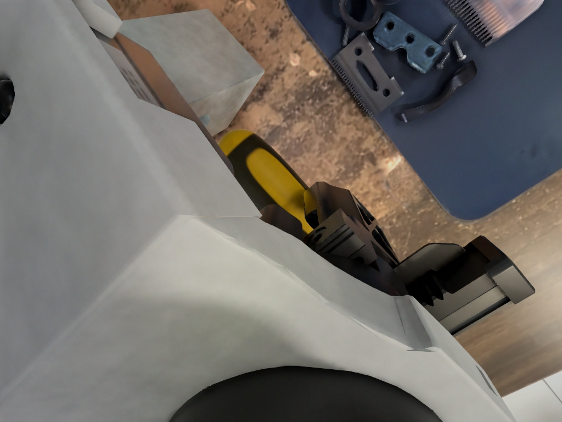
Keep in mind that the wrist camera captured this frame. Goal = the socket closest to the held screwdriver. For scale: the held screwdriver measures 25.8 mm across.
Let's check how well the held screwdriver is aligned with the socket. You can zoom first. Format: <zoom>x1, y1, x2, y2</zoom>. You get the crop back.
<zoom>100, 10, 370, 280</zoom>
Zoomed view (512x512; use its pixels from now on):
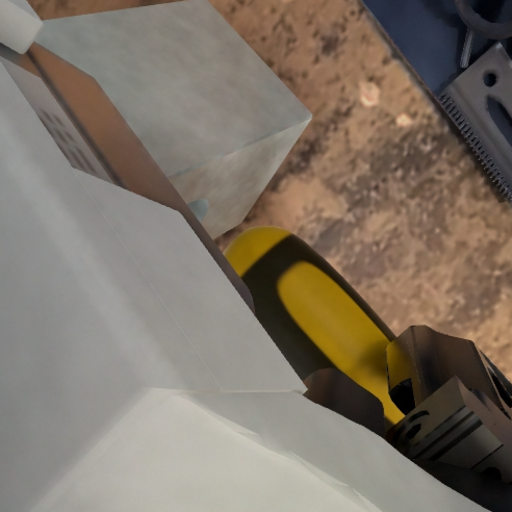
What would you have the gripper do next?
Shift the held screwdriver 11 mm to the left and 15 mm away from the viewer. Then guide it straight in.
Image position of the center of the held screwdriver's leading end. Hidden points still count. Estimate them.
(235, 238)
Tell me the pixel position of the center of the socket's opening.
(171, 235)
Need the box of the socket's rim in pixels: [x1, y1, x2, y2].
[133, 199, 208, 270]
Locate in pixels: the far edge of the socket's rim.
(182, 244)
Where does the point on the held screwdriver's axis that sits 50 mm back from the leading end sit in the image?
(373, 387)
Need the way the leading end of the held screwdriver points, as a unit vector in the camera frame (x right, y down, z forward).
[-0.68, -0.73, -0.08]
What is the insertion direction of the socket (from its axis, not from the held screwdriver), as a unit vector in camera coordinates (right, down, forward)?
[-0.69, -0.72, -0.07]
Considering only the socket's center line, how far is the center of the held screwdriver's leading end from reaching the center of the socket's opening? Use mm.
15 mm
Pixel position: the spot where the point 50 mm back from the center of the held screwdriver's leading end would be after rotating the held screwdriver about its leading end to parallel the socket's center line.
(375, 386)
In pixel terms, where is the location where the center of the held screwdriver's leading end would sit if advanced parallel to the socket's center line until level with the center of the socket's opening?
(191, 192)
